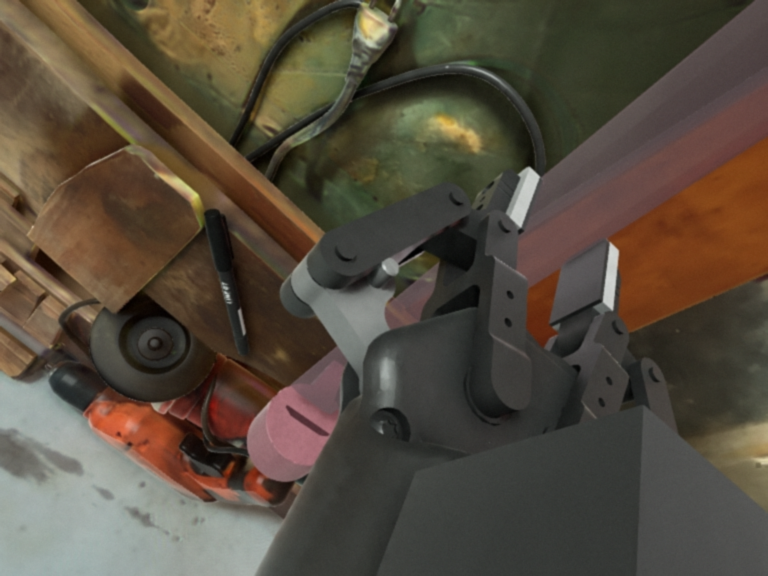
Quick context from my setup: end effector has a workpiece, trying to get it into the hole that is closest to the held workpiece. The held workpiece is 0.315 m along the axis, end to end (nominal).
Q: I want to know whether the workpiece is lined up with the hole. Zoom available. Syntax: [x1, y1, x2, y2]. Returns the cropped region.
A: [250, 340, 370, 460]
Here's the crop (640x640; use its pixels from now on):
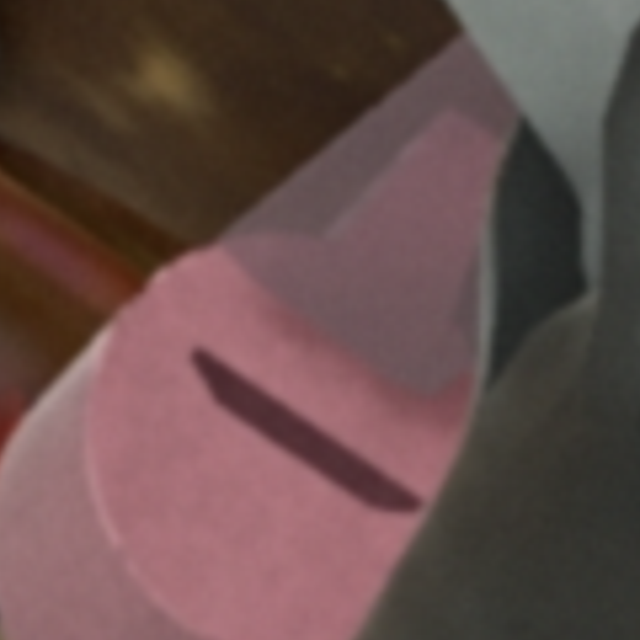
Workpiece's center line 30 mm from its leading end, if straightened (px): (415, 234)
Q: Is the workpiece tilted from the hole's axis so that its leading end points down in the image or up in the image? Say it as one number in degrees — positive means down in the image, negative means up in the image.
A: -2
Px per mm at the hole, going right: 7.0
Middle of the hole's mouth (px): (303, 440)
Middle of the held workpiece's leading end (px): (321, 321)
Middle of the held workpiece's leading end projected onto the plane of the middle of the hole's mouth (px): (262, 377)
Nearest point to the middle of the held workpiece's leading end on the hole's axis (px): (365, 387)
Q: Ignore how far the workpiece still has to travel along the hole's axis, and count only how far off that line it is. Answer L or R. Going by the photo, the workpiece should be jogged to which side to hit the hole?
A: R
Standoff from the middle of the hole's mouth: 0.0210 m
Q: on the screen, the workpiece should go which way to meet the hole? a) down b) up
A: a
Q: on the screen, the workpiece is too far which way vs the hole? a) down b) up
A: b
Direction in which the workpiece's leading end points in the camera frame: [-0.54, 0.47, 0.70]
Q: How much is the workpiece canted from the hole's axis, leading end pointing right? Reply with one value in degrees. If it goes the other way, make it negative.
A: -3
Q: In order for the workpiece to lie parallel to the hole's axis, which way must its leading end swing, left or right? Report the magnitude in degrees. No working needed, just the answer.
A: Right, 3°
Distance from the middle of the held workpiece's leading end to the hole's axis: 0.0102 m
